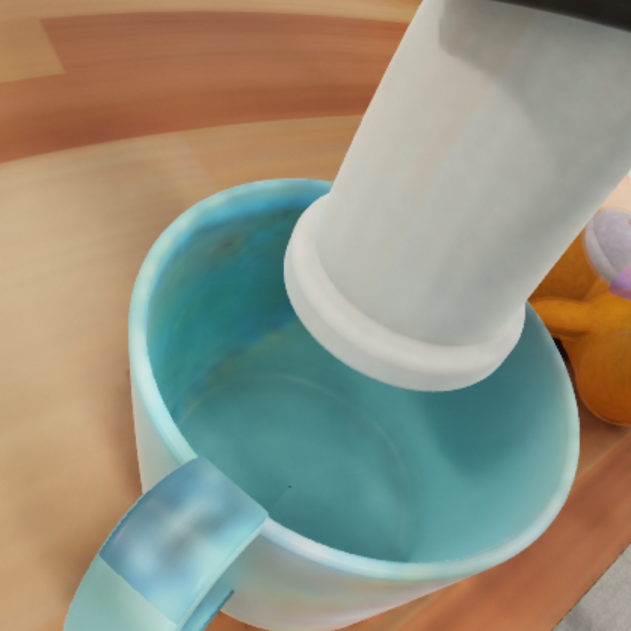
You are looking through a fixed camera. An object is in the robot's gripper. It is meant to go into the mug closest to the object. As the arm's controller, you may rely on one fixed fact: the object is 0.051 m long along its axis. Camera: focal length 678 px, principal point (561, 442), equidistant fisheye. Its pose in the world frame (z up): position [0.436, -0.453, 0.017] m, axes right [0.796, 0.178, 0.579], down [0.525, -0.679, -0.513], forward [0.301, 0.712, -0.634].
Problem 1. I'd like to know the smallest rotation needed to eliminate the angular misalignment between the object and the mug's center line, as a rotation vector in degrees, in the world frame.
[-3, 3, 0]

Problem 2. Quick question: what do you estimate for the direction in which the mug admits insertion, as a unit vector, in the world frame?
[0.00, 0.00, -1.00]

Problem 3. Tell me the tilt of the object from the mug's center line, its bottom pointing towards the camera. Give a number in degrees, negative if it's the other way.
-3

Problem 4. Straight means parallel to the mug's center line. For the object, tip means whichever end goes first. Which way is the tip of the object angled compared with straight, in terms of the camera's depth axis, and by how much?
Away from the camera, 3°

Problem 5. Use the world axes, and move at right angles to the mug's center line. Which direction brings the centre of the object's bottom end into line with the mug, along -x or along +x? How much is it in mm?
+x, 1 mm

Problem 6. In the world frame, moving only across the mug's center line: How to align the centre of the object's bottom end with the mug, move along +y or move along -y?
-y

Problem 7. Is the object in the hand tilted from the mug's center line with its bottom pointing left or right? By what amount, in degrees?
right, 3°

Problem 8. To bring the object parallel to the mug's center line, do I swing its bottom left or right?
left

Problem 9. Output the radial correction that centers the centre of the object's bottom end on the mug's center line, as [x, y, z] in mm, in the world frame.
[1.1, -5.0, 0.0]

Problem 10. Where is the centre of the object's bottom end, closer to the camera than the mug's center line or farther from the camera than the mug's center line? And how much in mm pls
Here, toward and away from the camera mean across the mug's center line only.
farther, 5 mm

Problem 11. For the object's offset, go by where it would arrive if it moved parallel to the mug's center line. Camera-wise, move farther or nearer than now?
Nearer
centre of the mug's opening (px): (380, 340)
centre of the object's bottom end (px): (400, 293)
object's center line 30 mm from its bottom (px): (525, 90)
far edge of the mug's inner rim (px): (450, 234)
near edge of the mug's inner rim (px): (274, 519)
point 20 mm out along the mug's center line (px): (464, 218)
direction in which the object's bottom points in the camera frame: [-0.53, 0.51, 0.68]
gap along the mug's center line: 4 mm
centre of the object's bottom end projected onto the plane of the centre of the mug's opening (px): (388, 312)
